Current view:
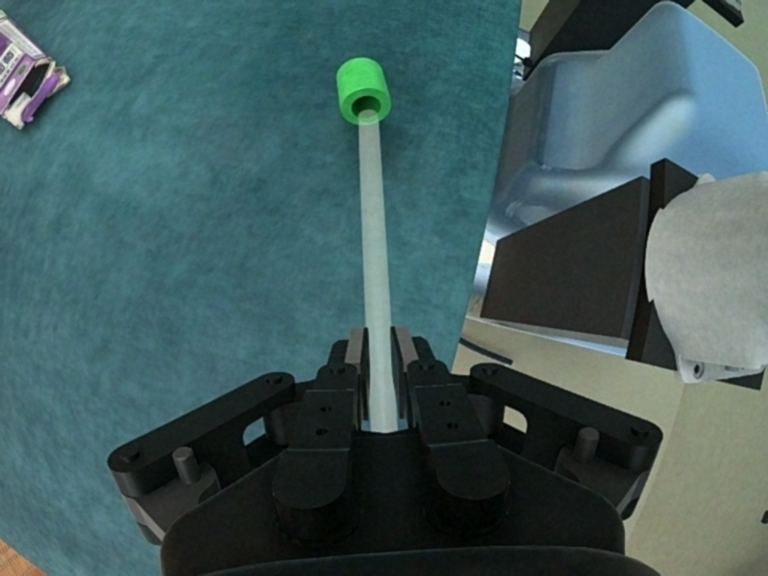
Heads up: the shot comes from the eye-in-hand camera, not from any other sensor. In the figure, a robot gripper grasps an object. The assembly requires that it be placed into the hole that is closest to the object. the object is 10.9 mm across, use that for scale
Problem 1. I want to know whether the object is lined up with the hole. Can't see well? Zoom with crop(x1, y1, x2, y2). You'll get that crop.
crop(310, 80, 430, 200)
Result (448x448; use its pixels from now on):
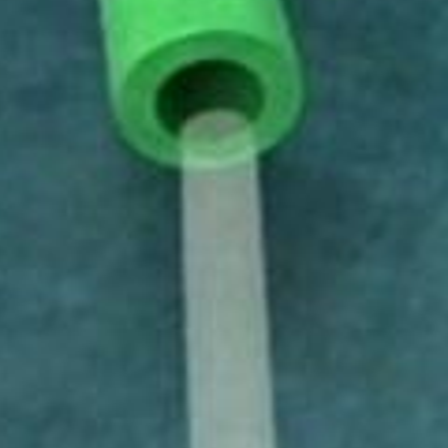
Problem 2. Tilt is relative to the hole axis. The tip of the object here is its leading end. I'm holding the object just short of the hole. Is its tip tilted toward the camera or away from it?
Toward the camera.
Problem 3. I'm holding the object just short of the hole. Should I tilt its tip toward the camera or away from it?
Away from the camera.
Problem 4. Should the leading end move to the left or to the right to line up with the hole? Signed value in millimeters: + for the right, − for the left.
0
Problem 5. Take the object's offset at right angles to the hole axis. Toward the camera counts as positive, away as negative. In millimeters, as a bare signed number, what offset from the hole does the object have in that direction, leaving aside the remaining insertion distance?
-4
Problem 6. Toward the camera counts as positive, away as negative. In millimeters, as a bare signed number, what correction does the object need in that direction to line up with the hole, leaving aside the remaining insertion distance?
4
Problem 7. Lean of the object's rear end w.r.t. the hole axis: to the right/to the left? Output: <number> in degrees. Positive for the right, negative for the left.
-6
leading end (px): x=218, y=135
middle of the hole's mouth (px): x=209, y=101
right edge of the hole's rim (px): x=265, y=91
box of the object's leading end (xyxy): [180, 110, 255, 159]
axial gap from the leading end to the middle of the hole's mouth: 3 mm
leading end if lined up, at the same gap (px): x=212, y=114
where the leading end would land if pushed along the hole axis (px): x=215, y=122
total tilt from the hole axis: 8°
